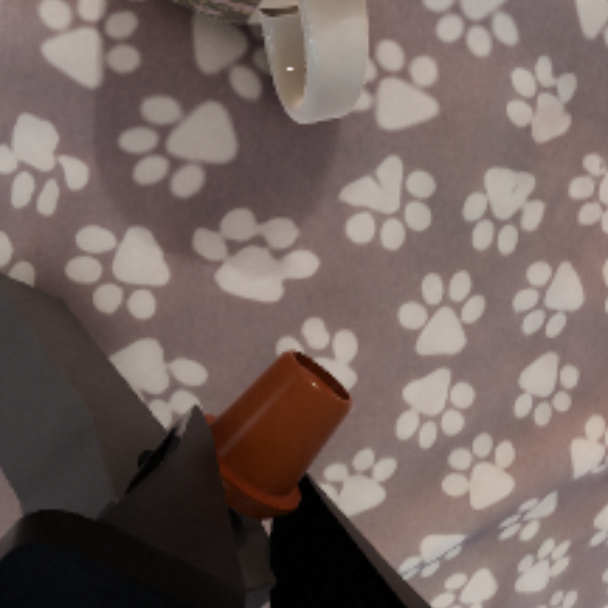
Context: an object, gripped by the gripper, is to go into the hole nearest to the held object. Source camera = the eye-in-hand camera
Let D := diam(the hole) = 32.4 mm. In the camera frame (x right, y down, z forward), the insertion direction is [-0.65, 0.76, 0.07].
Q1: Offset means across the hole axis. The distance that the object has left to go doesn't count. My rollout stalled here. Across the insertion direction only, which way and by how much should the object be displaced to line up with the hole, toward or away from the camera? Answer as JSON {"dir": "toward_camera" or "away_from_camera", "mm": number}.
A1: {"dir": "toward_camera", "mm": 3.5}

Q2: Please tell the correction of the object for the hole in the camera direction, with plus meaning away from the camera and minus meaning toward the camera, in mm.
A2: -3.5 mm

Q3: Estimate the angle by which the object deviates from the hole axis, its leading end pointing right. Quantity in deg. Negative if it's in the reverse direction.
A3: +1

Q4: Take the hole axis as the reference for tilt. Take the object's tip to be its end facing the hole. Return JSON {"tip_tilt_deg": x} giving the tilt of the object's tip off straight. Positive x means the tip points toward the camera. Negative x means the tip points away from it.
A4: {"tip_tilt_deg": -6}

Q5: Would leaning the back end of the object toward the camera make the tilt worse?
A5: Yes

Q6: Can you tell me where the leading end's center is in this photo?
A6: (231, 479)

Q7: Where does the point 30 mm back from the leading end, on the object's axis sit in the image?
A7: (314, 384)

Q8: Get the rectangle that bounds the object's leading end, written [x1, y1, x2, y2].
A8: [184, 439, 275, 522]

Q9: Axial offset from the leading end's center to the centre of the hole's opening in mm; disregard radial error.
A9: 8.5 mm

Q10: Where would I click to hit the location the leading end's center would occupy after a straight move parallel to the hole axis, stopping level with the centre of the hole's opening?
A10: (207, 504)

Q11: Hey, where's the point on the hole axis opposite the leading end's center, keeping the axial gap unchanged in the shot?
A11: (217, 474)
